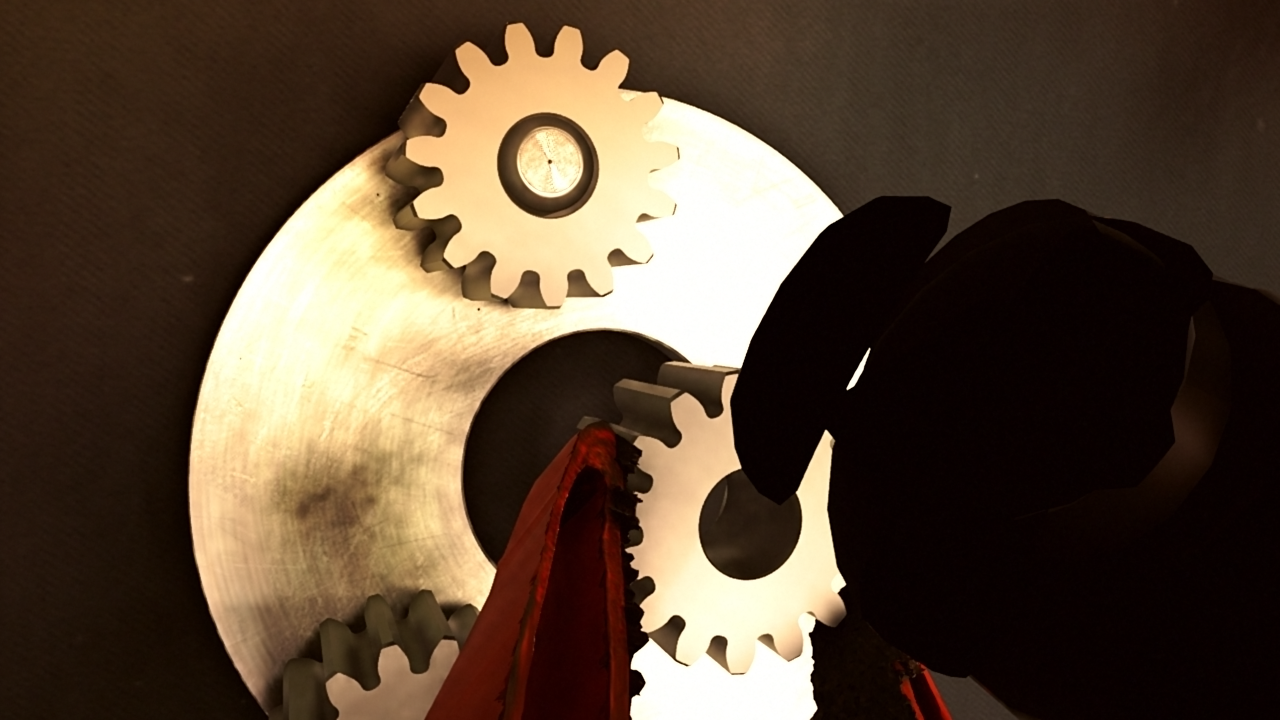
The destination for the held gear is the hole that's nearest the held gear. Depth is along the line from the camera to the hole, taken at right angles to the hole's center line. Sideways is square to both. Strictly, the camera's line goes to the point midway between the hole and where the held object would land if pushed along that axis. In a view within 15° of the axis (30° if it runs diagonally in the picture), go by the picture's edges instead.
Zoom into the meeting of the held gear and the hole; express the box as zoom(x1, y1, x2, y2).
zoom(350, 150, 920, 720)
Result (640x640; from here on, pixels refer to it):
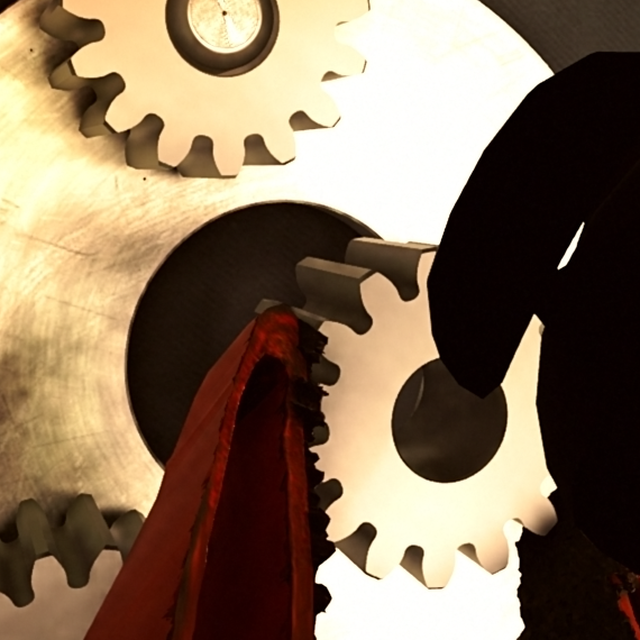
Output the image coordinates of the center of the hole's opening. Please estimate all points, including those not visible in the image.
(284, 359)
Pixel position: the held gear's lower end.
(374, 383)
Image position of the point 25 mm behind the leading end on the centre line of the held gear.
(449, 419)
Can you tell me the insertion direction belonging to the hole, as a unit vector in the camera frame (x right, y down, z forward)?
[-0.34, -0.06, 0.94]
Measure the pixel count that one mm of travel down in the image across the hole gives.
6.2
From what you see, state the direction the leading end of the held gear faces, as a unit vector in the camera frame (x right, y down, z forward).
[-0.33, -0.05, 0.94]
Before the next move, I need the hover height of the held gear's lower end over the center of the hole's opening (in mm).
22.0 mm
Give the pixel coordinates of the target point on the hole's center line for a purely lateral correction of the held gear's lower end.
(332, 384)
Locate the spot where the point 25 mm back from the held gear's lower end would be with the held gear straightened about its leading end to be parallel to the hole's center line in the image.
(452, 421)
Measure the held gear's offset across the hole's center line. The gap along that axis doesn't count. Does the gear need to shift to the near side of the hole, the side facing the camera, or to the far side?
near
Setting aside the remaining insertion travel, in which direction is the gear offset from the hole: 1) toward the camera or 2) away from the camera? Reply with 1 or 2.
2
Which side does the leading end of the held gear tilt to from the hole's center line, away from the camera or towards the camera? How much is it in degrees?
Away, 1°
